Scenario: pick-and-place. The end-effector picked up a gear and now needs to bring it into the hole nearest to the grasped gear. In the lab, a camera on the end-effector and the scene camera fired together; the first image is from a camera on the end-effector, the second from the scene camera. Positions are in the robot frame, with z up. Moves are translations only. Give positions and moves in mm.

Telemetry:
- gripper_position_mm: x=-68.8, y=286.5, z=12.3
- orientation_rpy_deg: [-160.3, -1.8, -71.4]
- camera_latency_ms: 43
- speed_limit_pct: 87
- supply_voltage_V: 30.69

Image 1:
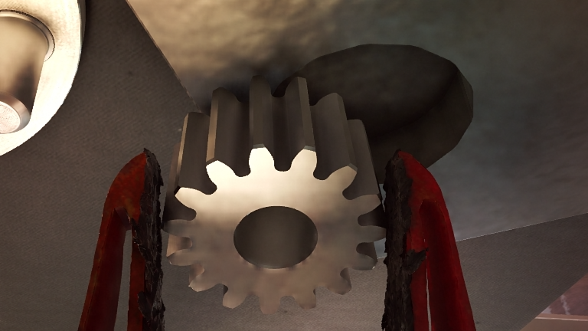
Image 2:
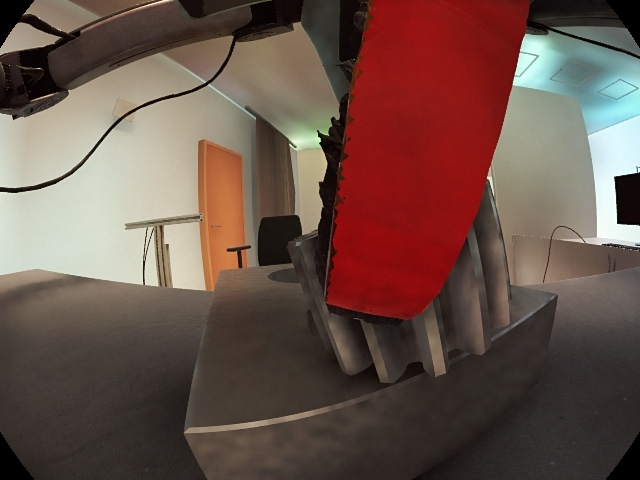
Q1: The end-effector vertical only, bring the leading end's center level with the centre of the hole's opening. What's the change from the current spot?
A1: x=0.0, y=0.0, z=-6.1
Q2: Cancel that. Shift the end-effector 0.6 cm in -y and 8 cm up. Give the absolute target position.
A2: x=-68.8, y=280.5, z=92.3
